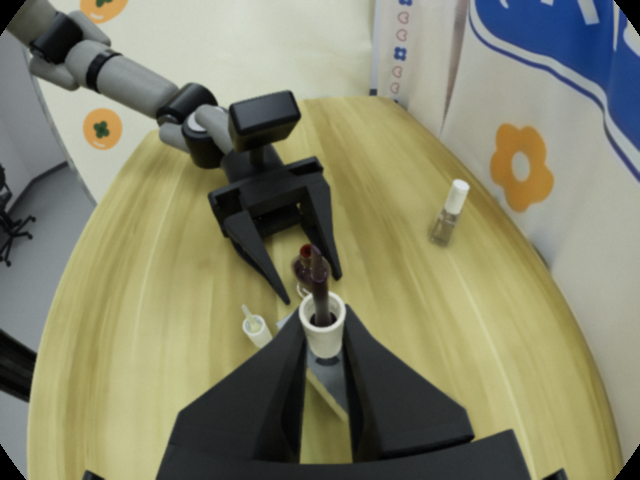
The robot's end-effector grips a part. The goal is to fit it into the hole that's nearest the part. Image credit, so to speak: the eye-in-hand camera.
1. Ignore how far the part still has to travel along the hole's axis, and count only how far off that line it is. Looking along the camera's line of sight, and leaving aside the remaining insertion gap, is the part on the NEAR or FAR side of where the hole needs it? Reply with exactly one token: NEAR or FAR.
FAR
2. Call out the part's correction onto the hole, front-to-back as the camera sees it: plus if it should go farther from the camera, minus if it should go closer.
-2 mm
